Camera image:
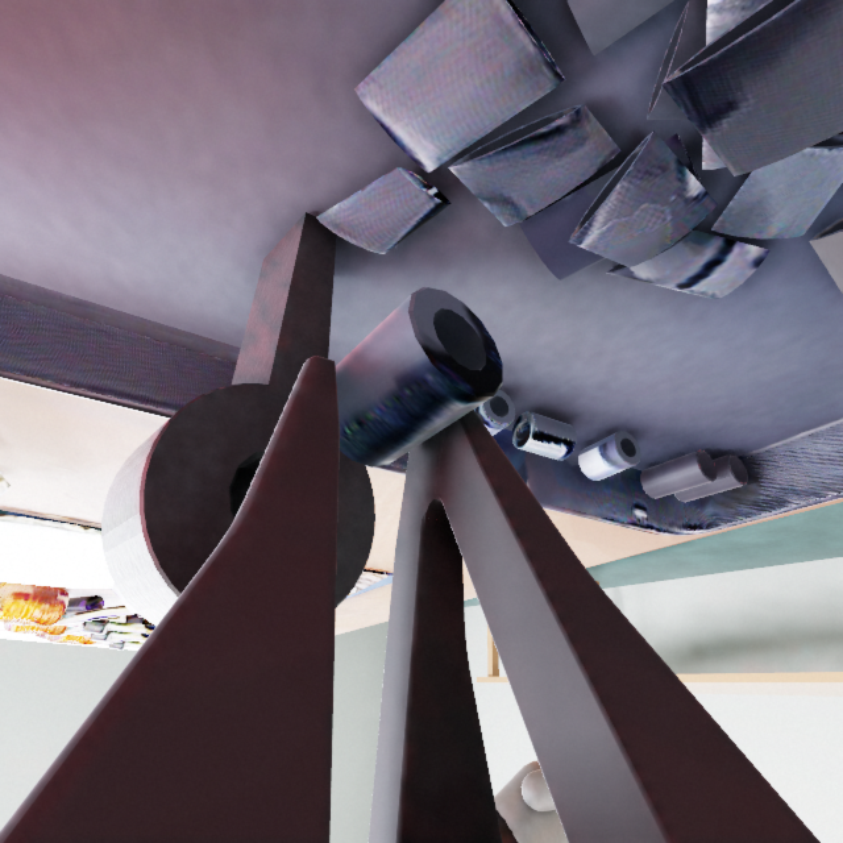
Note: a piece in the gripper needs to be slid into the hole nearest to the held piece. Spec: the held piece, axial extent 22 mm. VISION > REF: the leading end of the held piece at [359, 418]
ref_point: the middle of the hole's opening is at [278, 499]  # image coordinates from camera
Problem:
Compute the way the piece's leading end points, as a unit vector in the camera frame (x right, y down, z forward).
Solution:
[-0.64, 0.46, 0.62]
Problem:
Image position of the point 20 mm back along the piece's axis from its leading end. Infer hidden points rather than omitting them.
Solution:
[449, 345]
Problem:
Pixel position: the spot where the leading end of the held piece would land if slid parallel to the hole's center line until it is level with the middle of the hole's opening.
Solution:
[261, 471]
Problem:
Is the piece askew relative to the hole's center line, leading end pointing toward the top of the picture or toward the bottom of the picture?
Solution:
down
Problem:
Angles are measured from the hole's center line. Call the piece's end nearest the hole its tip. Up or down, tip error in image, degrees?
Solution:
Down 8°
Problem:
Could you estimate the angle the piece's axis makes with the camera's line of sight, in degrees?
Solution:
47°
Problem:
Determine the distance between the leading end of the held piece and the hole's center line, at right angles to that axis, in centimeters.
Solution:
0.61 cm
